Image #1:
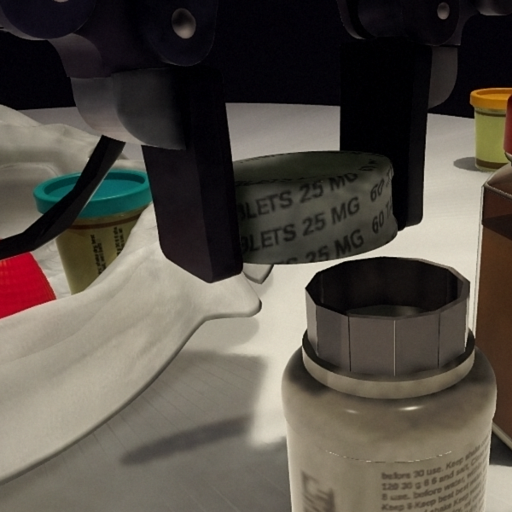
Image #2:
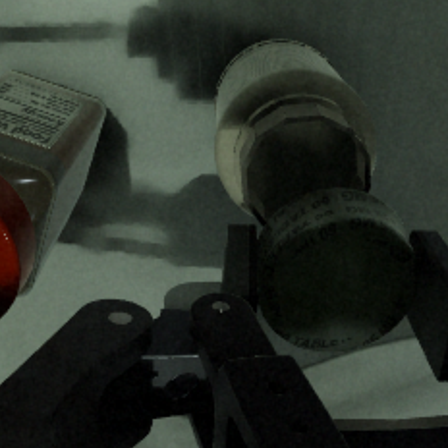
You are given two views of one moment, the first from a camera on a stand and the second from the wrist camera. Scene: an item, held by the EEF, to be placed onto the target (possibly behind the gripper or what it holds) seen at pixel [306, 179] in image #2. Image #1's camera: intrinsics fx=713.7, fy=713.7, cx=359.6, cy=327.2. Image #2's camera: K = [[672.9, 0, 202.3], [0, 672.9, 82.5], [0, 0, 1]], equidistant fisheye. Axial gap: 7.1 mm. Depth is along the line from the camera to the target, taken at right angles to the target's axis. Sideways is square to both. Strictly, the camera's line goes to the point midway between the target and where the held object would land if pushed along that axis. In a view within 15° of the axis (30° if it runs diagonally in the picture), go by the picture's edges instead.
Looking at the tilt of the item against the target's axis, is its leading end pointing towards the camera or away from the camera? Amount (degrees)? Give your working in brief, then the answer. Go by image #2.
Leading end at (331, 257)
10 mm back along its center line: (337, 279)
If it were straight, that would be at (338, 276)
The difference has a component of 2.7 px away from the camera
At about 3.54 px/mm, that's 2.7 / 3.54 = 0.8 mm
Its back end leans asin(0.8 / 10) = 5° that way, so its leading end points towards the camera
Final answer: 5 degrees towards
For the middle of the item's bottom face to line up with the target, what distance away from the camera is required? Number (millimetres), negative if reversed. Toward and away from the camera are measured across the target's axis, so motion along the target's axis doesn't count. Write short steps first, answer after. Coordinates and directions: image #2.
Image #2: leading end at (331, 257), target at (306, 179)
Image #1: leading end at (304, 236), target at (387, 284)
Let g be the gap along the axis, d the offset away from image #2's camera, and s the offset to the right in image #2
s ≈ -0.7 mm
In image #2 it looks 21.0 mm out along the axis: 0.37 g + 0.93 d = 21.0
In image #1 it looks 10.0 mm out along the axis: 0.92 g + 0.17 d - 0.36 s = 10.0
Solving: g = 6.9 mm, d = 19.8 mm
Final answer: -19.8
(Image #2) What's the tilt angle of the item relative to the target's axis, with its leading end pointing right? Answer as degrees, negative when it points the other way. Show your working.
Leading end at (331, 257)
10 mm back along its center line: (337, 279)
If it were straight, that would be at (338, 276)
The difference has a component of 2.0 px left
At about 4.19 px/mm, that's 2.0 / 4.19 = 0.5 mm
Its back end leans asin(0.5 / 10) = 3° that way, so its leading end points right
Final answer: 3
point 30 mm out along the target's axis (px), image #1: (388, 134)
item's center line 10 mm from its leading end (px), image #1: (300, 189)
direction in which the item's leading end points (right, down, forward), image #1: [0.06, 0.92, 0.38]
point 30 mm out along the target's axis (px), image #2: (324, 228)
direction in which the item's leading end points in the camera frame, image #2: [0.04, -0.30, 0.95]
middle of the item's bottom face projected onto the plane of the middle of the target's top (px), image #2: (327, 245)
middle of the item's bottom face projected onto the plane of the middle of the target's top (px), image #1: (306, 267)
